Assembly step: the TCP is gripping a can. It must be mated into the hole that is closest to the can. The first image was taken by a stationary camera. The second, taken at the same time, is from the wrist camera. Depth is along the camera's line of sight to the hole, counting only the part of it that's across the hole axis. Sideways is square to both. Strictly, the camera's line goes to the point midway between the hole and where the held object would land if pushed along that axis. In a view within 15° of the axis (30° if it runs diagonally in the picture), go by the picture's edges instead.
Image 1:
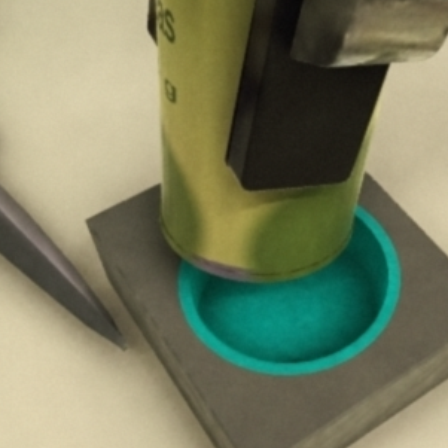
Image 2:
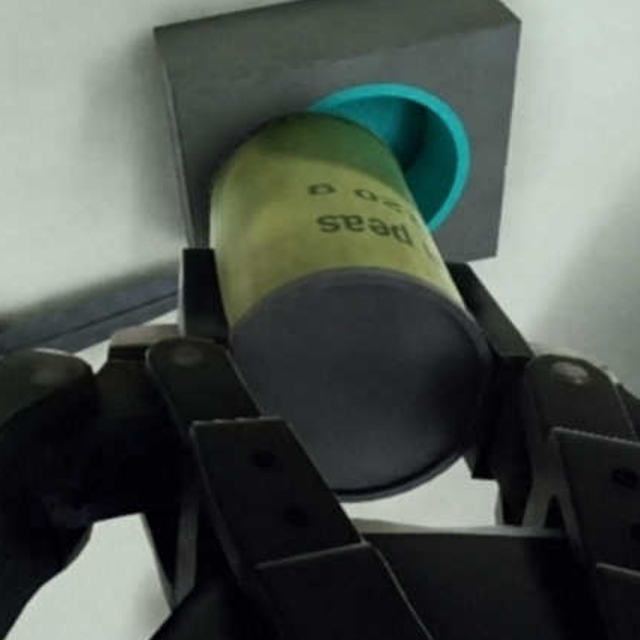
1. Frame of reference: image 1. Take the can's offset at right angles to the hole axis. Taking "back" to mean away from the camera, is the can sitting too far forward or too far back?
too far back
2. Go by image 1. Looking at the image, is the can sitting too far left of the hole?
Yes
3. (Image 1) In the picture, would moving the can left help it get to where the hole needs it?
No
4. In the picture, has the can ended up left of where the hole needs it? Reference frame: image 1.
Yes
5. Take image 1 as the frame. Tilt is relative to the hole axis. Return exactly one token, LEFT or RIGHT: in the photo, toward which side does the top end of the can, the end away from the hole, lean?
RIGHT
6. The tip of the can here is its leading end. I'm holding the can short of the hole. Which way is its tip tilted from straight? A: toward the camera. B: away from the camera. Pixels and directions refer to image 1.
A
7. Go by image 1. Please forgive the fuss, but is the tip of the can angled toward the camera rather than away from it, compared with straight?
Yes
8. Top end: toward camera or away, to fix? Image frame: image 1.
toward
